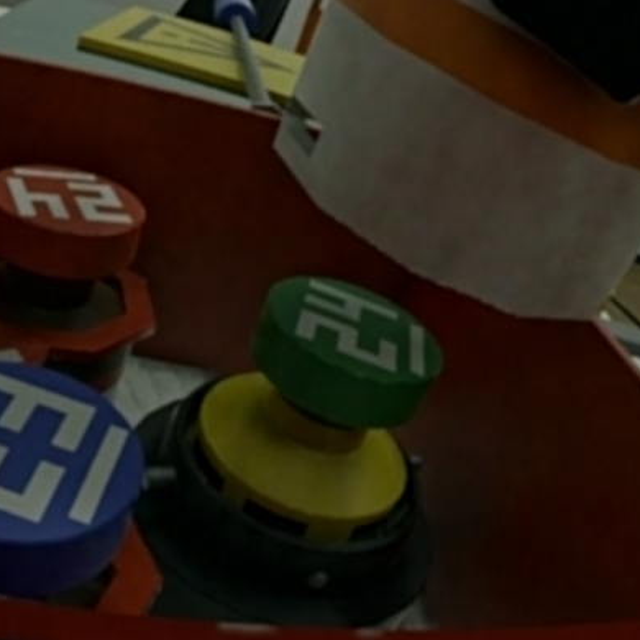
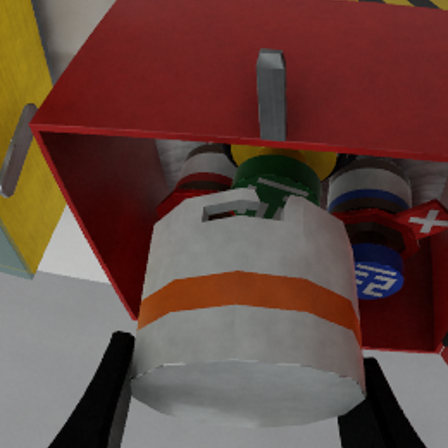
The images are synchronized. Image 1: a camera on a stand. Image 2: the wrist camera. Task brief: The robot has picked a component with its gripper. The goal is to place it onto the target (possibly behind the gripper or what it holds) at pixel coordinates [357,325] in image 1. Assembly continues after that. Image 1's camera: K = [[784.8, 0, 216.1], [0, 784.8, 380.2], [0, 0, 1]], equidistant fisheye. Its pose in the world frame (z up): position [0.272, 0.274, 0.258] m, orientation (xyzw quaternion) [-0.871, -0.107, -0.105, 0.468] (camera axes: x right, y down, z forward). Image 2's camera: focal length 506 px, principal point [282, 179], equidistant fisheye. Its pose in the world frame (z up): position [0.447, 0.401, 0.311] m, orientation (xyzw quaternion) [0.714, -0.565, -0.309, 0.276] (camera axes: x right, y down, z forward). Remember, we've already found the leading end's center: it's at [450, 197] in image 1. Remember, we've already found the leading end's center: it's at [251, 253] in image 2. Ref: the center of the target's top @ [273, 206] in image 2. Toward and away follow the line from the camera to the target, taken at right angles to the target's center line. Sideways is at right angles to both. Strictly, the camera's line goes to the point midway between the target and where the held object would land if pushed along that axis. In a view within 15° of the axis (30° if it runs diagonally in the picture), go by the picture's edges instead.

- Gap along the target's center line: 26 mm

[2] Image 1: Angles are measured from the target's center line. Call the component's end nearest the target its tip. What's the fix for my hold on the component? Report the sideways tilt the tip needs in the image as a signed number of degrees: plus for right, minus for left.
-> 3°

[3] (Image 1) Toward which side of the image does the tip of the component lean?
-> Left
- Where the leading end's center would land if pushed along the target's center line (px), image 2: [263, 190]
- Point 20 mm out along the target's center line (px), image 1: [401, 224]

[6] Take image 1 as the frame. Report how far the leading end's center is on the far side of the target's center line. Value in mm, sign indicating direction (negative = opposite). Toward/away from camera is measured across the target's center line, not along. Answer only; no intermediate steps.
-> 7

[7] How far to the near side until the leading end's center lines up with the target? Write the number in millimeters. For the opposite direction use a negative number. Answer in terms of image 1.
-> 7
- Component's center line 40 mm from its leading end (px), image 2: [247, 373]
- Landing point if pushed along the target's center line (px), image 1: [393, 324]

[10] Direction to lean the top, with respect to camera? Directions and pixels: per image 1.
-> Away from the camera.
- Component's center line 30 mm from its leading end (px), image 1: [529, 42]
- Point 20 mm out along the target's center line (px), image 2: [265, 252]
